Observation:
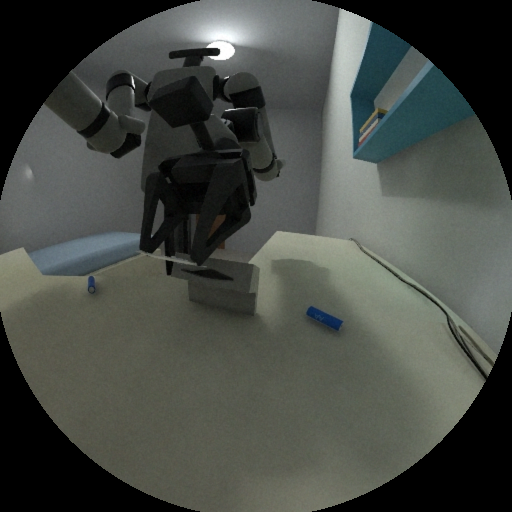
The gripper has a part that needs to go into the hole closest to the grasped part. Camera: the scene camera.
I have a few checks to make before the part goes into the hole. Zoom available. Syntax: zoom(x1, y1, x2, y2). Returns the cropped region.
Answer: zoom(120, 200, 270, 350)
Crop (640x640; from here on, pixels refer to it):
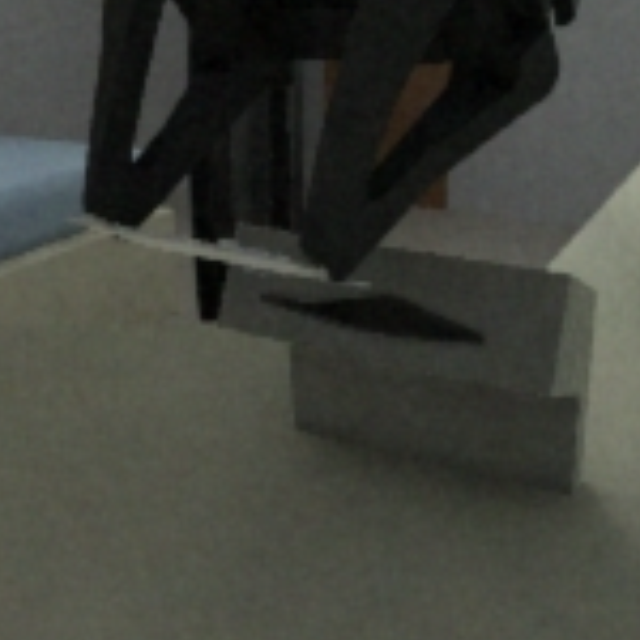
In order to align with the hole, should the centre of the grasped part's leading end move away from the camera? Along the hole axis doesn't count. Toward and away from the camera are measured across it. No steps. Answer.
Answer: no
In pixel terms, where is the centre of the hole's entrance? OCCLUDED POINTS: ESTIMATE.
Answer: x=365, y=310
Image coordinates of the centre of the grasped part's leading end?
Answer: x=266, y=264
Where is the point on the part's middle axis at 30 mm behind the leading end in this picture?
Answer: x=182, y=238
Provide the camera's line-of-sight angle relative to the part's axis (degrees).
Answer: 34.5 degrees
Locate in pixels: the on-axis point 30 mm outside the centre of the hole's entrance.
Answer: x=303, y=296
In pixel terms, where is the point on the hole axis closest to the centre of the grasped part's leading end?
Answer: x=305, y=296
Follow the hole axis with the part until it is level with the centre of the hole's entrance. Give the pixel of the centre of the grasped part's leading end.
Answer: x=328, y=281
